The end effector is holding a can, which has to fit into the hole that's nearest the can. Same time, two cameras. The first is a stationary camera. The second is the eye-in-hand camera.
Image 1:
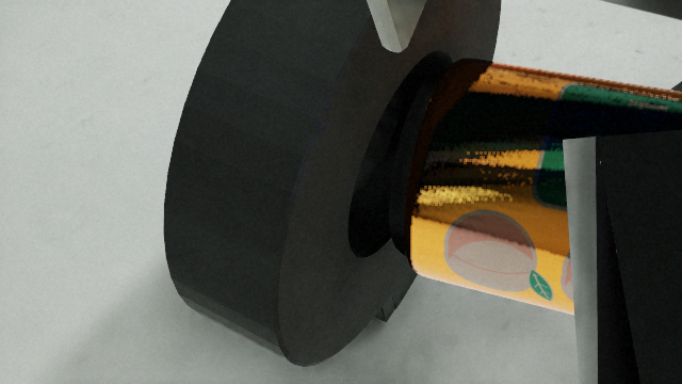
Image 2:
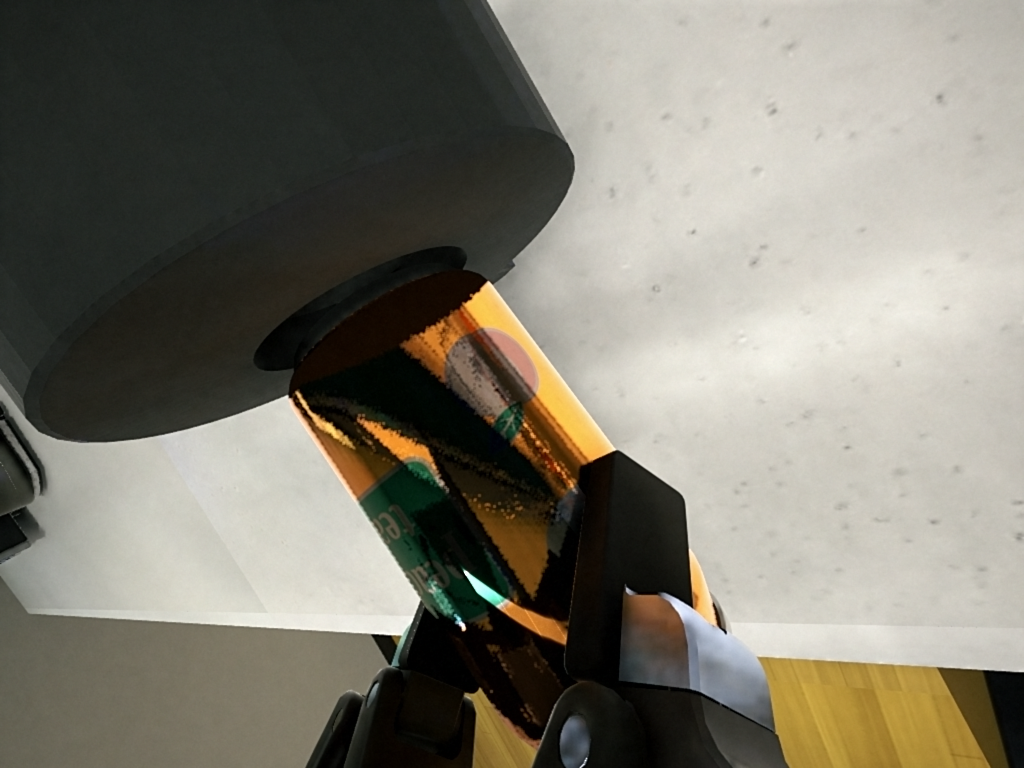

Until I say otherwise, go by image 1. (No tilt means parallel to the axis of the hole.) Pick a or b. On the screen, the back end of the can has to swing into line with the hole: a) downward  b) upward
a
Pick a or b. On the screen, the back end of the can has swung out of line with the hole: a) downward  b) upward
b
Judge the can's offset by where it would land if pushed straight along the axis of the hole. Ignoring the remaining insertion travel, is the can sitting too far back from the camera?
Yes.
